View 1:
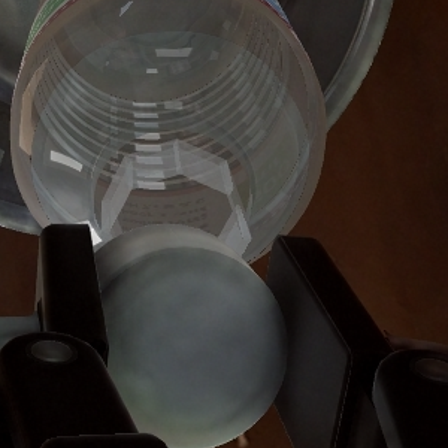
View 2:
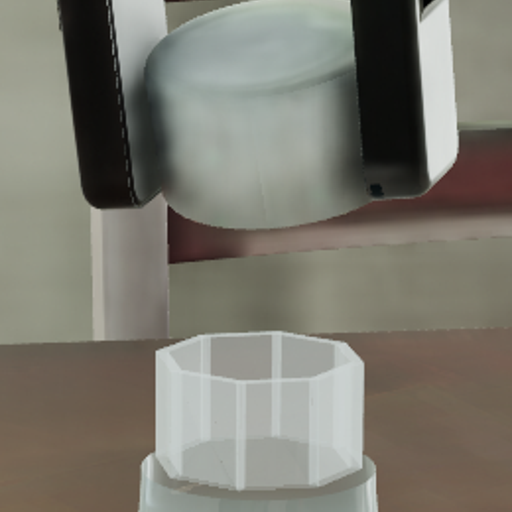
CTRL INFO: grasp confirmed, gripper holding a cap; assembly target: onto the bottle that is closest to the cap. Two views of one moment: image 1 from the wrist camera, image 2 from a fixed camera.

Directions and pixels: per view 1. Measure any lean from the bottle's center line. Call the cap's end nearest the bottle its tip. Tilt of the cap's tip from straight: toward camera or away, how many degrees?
Away, 13°

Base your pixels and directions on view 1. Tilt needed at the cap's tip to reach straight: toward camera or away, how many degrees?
Toward, 13°

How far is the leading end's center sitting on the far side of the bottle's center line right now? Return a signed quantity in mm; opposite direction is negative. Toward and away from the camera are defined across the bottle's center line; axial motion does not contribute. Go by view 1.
+4.1

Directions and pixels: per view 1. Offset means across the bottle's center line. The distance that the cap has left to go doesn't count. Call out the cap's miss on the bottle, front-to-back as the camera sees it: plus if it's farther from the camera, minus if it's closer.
+4.1 mm

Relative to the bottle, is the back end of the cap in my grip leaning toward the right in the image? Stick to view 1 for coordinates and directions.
Yes

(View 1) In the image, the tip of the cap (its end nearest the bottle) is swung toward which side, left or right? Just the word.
left
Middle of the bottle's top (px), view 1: [175, 234]
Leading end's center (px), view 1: [163, 320]
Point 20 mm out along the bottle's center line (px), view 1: [181, 290]
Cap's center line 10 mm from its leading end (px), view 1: [175, 339]
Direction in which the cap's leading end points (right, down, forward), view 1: [0.01, -0.12, 0.99]
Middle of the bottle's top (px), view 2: [259, 356]
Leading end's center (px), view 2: [288, 173]
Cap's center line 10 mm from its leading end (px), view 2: [275, 95]
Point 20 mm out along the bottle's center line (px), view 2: [260, 190]
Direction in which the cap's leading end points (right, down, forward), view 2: [0.17, 0.88, 0.44]
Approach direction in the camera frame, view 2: [0.00, 0.97, 0.25]
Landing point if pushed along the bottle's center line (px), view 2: [286, 348]
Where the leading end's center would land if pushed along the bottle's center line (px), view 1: [159, 258]

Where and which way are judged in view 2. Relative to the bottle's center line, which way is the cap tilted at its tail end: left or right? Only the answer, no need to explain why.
Left

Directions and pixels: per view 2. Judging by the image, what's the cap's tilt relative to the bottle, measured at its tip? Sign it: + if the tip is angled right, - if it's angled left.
9°
